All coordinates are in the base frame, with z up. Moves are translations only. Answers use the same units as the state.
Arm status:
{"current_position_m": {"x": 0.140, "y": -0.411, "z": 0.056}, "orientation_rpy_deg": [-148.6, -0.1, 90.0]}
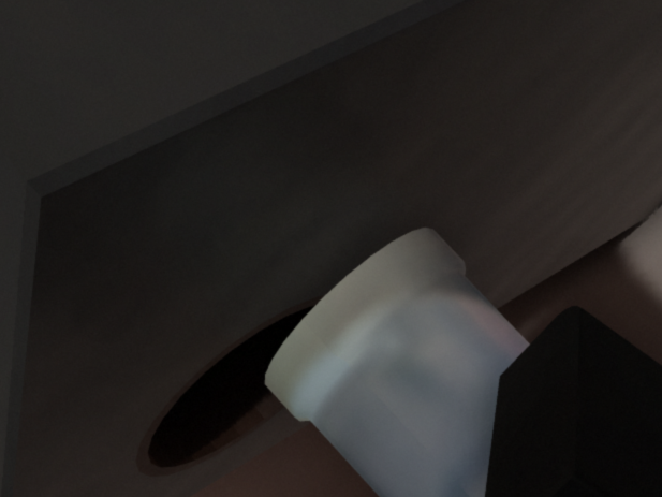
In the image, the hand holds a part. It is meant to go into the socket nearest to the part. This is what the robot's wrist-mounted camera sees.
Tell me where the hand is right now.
{"x": 0.140, "y": -0.411, "z": 0.056}
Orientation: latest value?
[-148.6, -0.1, 90.0]
